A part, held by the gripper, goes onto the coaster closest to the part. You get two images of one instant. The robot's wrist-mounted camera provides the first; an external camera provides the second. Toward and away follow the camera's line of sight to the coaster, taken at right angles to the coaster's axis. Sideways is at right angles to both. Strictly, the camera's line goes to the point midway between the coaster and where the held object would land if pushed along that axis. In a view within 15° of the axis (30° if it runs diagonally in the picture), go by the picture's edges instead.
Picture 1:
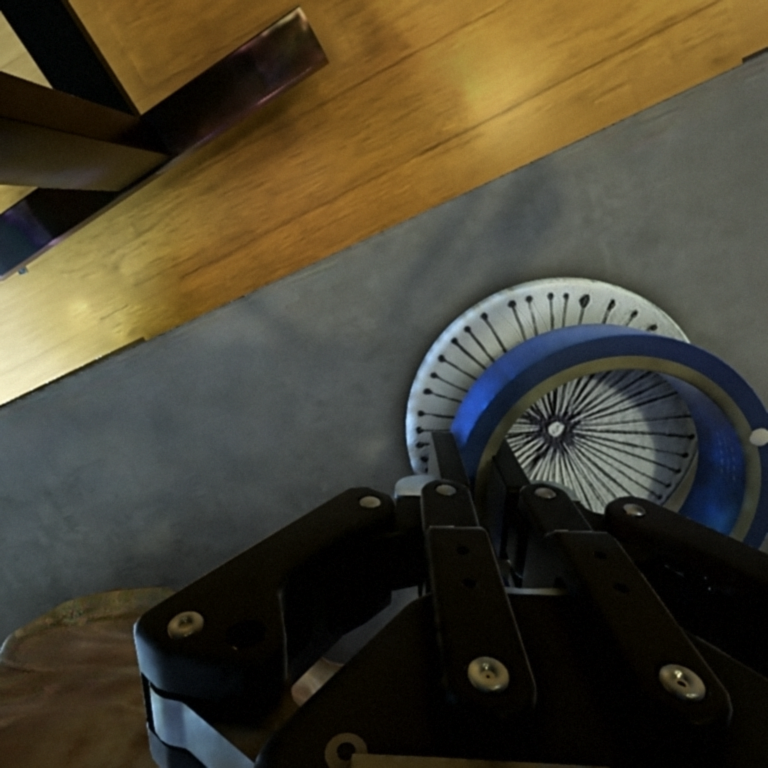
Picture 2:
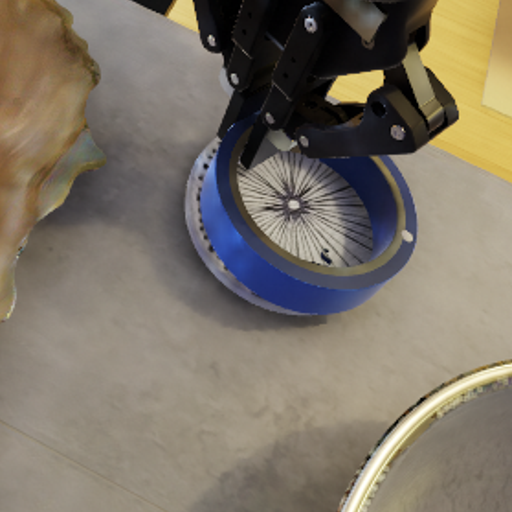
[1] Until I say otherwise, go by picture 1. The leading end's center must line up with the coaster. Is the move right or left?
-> left
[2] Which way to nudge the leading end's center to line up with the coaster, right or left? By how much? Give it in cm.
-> 0.81 cm left
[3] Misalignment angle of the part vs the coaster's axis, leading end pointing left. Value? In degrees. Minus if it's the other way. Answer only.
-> 1
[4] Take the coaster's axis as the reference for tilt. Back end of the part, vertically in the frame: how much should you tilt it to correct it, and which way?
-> 6°, down
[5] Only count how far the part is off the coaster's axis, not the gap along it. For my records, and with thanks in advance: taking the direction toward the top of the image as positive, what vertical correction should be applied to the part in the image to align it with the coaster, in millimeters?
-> +8.0 mm
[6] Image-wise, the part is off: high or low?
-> Low
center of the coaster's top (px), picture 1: (555, 430)
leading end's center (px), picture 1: (585, 463)
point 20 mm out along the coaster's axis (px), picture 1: (573, 455)
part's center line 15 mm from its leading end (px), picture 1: (603, 481)
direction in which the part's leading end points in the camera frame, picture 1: [0.01, -0.21, 0.98]
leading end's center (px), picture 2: (299, 216)
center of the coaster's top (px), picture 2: (293, 205)
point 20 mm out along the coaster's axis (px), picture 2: (305, 183)
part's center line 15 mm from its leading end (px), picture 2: (311, 199)
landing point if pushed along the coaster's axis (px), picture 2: (293, 226)
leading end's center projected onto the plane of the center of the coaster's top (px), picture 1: (576, 451)
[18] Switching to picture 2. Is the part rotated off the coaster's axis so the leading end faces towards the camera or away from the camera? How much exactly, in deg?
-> 5 degrees towards
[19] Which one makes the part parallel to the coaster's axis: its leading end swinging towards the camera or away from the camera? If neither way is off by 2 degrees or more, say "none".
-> away
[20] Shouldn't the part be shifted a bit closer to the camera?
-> No
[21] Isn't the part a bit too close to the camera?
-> Yes
